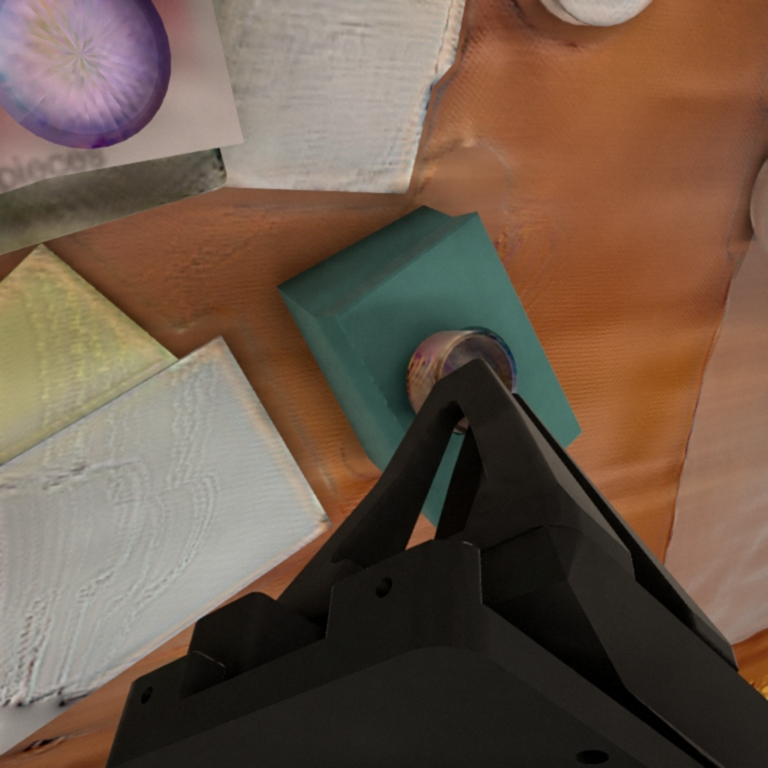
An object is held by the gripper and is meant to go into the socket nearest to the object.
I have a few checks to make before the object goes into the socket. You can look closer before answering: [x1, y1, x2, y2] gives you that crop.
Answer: [260, 270, 540, 550]
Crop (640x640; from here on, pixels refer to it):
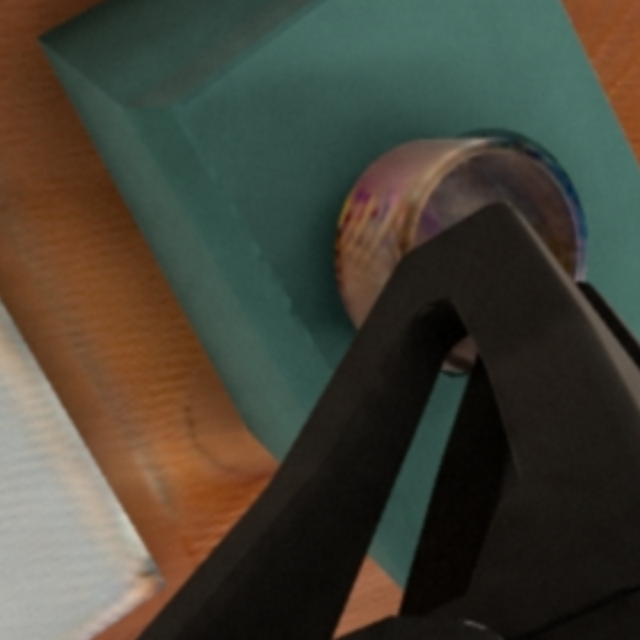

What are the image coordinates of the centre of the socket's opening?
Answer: (491, 256)

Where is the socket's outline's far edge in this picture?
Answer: (587, 264)

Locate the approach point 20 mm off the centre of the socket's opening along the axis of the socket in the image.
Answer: (600, 265)

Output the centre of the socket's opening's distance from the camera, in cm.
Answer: 21.6 cm

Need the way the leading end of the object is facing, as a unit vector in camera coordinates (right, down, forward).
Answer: [-0.53, -0.05, 0.85]

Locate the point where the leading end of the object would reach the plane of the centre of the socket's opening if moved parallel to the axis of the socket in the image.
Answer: (402, 250)

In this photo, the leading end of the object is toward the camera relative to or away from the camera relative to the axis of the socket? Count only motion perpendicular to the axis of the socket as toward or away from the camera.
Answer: toward

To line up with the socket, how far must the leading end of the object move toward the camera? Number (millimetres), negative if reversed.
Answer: -14
